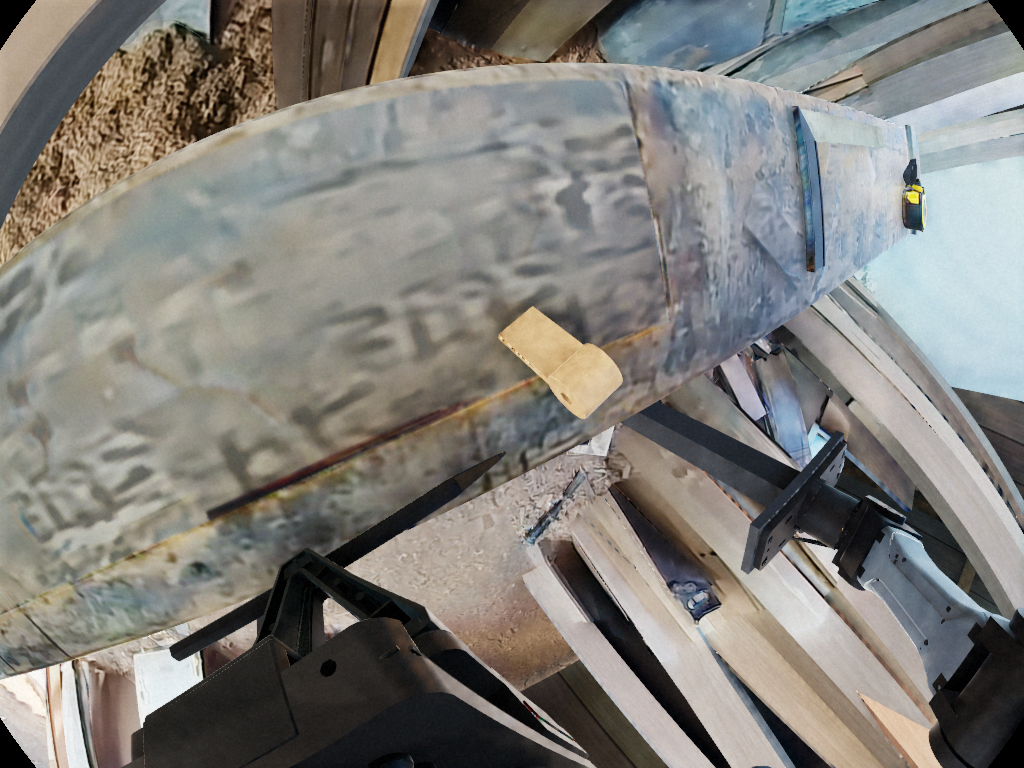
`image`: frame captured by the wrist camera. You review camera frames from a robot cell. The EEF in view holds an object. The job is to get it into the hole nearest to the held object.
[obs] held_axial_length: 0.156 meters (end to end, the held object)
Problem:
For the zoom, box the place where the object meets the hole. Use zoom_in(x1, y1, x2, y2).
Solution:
zoom_in(420, 350, 620, 550)
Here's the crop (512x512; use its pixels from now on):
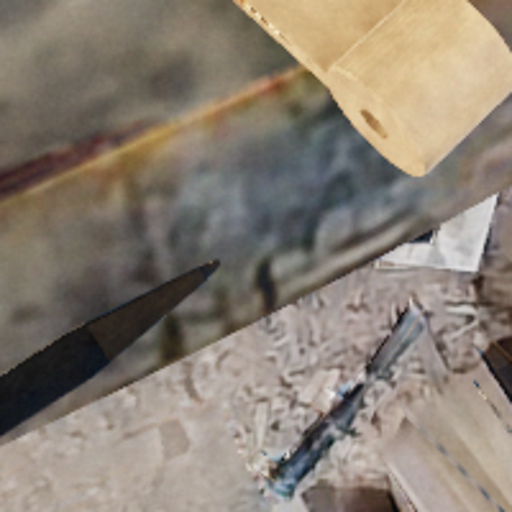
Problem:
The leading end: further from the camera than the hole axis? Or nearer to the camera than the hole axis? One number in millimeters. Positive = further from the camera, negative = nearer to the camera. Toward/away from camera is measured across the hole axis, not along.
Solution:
-0.3
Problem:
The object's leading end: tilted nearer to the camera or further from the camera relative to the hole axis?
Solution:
further
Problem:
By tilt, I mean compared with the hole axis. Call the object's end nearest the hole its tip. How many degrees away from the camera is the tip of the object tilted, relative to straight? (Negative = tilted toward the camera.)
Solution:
8°
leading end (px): (219, 262)
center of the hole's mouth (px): (374, 124)
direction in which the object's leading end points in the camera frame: [0.81, -0.51, 0.29]
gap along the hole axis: 29.1 mm
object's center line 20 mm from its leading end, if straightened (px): (109, 359)
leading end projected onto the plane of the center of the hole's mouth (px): (373, 122)
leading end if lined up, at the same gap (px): (220, 263)
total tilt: 11 deg
